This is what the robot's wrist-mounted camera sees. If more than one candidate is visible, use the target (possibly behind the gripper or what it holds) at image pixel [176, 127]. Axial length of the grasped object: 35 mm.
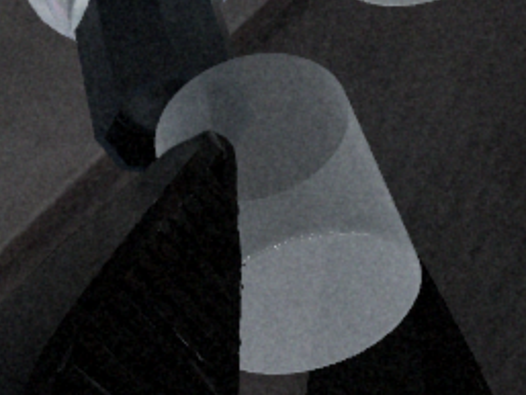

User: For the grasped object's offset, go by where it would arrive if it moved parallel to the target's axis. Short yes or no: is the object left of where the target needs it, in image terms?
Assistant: No
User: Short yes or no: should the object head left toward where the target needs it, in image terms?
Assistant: Yes
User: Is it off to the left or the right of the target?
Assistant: right
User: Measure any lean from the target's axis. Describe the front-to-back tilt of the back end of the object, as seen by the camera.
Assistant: Leaning toward the camera
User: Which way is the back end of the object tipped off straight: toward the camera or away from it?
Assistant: The back end is tipped toward the camera.
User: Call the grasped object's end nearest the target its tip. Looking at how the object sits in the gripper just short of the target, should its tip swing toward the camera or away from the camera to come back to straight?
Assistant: Its tip should swing 8° toward the camera.
